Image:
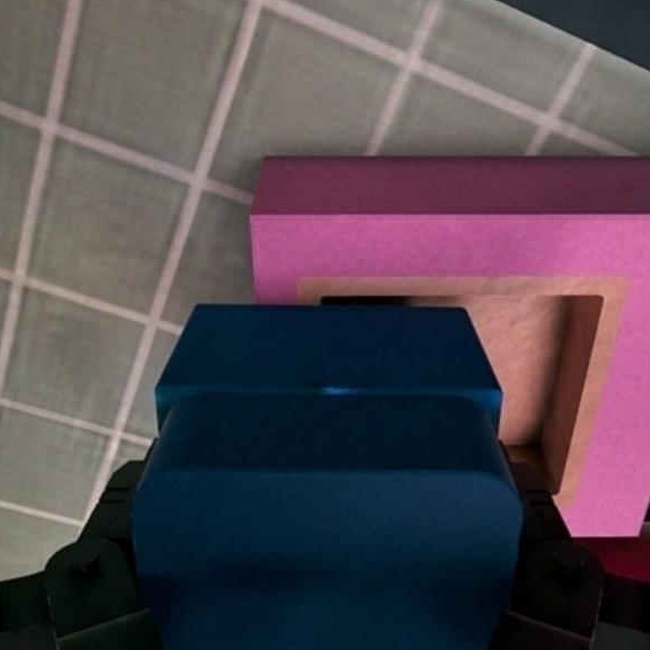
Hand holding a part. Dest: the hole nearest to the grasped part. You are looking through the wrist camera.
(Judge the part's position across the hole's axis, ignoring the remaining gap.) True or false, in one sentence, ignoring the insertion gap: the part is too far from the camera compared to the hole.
False, it is not too far from the camera.

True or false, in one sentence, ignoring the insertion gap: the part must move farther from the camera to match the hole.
True, it must move farther from the camera.

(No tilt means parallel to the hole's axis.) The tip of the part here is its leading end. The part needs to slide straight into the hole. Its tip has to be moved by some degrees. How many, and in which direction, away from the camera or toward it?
10 degrees, toward the camera.

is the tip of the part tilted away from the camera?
yes

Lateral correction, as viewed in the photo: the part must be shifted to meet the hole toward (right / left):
Right

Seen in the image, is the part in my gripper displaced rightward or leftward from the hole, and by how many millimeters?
Leftward, 30.6 mm

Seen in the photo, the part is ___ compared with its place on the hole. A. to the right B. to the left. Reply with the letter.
B
